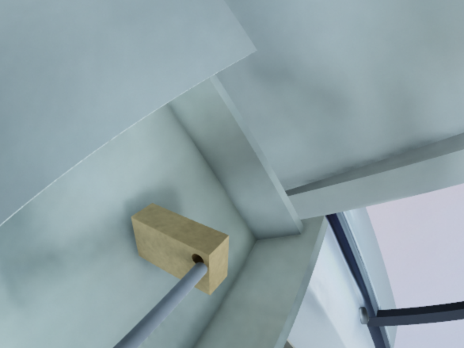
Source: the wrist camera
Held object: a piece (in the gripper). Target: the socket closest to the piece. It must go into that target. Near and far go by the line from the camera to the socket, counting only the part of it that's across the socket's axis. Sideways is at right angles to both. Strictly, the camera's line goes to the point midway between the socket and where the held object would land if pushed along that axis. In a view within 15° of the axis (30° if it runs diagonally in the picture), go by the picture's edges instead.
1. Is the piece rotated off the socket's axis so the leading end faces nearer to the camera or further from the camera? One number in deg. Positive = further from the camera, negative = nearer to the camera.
+5.1
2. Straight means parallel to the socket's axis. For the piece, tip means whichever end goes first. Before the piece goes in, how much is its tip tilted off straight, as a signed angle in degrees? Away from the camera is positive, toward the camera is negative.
+5.1°
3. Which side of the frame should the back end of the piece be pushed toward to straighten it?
Left
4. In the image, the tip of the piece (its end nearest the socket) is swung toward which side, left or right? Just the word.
left
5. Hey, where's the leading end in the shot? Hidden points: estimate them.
[202, 266]
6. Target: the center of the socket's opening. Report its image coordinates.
[197, 259]
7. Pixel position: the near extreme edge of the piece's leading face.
[205, 263]
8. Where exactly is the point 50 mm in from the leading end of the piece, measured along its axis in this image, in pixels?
[165, 306]
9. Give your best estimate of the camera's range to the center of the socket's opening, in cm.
24.5 cm
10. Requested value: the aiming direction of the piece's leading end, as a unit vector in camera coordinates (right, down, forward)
[0.51, -0.38, 0.77]
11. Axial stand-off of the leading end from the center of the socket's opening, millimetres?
2 mm
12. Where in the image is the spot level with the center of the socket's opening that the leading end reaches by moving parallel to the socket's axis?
[203, 265]
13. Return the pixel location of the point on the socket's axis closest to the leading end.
[196, 261]
